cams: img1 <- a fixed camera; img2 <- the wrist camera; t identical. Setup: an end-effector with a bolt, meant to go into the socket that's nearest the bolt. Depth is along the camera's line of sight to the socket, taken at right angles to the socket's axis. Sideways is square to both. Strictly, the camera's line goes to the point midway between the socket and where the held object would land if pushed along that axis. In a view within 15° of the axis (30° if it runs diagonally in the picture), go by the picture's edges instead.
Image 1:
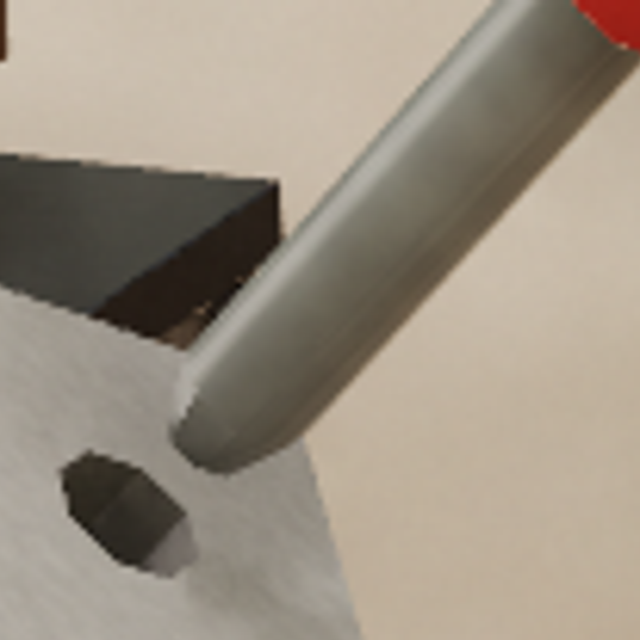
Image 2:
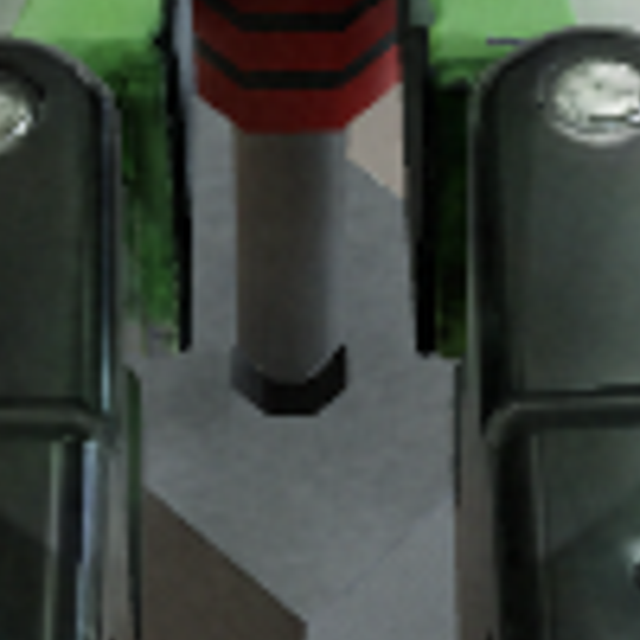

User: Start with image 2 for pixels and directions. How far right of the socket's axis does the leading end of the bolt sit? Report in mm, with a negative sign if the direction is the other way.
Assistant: -0.1
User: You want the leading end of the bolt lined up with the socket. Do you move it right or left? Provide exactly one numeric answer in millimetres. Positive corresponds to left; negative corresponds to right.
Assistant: -0.1
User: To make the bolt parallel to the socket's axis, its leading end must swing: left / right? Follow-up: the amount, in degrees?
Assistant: Left, 1.3 degrees
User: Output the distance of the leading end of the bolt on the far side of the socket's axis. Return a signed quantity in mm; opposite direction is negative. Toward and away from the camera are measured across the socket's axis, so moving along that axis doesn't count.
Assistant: -2.3
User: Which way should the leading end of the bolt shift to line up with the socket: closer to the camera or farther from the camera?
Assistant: Farther
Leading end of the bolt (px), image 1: [200, 445]
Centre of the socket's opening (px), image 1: [129, 514]
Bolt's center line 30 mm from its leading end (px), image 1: [505, 103]
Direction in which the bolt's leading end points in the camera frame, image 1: [-0.49, 0.58, 0.65]
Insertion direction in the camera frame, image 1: [-0.50, 0.61, 0.62]
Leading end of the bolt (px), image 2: [289, 359]
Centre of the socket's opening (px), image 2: [290, 367]
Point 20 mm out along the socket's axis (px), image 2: [296, 242]
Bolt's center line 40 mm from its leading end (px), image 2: [290, 57]
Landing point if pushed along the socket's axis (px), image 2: [287, 391]
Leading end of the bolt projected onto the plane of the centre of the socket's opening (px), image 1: [149, 505]
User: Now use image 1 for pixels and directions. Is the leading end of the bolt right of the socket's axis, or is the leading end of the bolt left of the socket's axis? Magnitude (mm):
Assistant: Right, 0.6 mm
